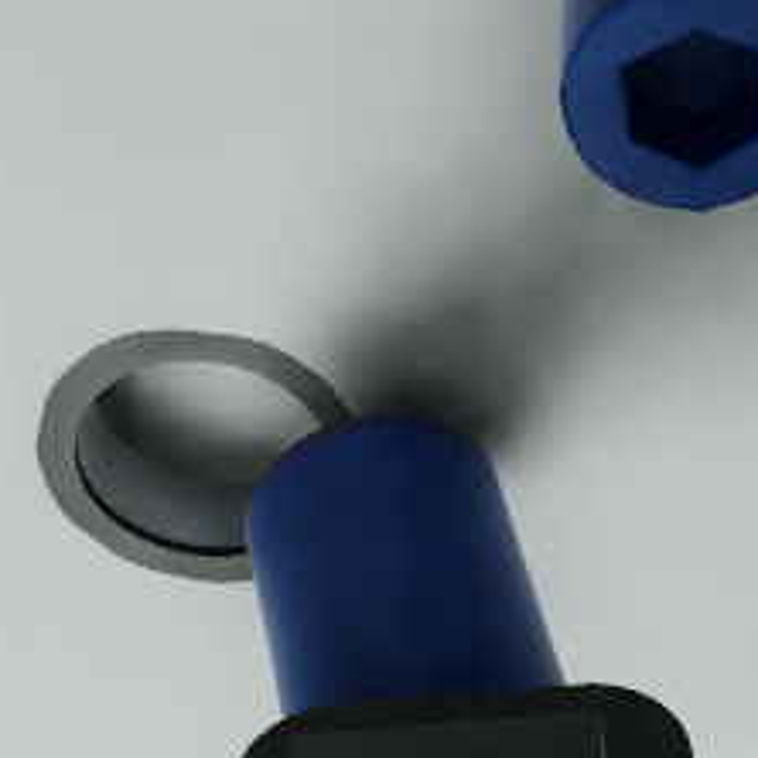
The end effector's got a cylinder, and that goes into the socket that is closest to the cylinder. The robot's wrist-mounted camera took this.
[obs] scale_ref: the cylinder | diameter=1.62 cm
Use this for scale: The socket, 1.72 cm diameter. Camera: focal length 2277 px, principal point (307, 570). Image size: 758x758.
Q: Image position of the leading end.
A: (371, 510)
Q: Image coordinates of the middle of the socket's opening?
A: (203, 462)
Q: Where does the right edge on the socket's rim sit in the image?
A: (334, 479)
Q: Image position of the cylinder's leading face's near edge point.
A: (386, 408)
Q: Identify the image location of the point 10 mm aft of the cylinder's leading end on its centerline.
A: (400, 618)
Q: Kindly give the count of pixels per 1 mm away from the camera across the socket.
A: 11.3
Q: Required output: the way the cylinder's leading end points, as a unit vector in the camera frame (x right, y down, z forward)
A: [-0.15, -0.66, 0.73]
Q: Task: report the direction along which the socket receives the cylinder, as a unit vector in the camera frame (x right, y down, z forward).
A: [0.08, -0.70, 0.71]
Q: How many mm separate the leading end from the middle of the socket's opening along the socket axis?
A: 6 mm
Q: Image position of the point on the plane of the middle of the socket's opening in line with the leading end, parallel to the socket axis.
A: (377, 450)
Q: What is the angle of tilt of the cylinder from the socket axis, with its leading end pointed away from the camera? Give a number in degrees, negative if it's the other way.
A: +4
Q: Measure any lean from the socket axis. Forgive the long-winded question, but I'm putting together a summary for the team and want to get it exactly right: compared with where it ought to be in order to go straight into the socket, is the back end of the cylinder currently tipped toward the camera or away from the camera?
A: Toward
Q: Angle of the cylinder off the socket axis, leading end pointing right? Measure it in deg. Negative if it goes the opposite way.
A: -13
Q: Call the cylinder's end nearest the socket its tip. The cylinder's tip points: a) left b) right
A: a
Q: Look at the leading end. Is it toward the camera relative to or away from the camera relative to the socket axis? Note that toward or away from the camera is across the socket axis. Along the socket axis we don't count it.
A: Toward
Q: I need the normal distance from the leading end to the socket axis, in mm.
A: 12 mm
